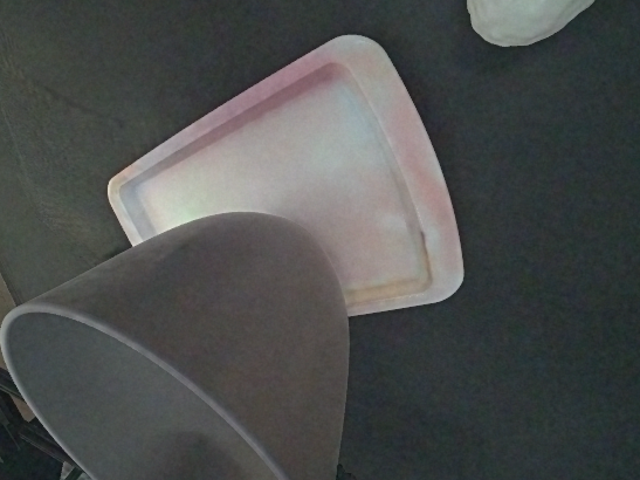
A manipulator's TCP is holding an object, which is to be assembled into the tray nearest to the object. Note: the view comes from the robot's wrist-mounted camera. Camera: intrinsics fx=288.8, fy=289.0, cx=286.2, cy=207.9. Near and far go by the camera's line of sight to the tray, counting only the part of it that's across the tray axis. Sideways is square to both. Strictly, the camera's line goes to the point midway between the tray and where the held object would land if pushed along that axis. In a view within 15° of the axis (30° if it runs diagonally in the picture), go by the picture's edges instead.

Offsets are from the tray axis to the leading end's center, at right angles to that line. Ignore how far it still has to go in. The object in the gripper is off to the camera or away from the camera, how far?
Away from the camera, 6.9 mm.
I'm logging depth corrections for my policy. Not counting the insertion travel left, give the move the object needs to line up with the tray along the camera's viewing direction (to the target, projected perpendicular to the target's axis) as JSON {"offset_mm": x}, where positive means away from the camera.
{"offset_mm": -6.9}
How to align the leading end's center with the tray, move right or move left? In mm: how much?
Left, 26.3 mm
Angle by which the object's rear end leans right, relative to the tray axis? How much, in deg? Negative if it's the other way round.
-1
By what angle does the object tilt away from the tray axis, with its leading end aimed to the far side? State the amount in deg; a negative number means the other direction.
-1
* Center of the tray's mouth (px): [251, 232]
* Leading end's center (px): [274, 268]
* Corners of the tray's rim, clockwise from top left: [111, 190], [353, 47], [446, 290], [198, 328]
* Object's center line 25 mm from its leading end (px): [257, 292]
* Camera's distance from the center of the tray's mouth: 18.9 cm
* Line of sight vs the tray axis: 39 degrees
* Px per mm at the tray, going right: 1.5
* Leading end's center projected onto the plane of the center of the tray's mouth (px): [277, 264]
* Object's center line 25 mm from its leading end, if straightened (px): [258, 292]
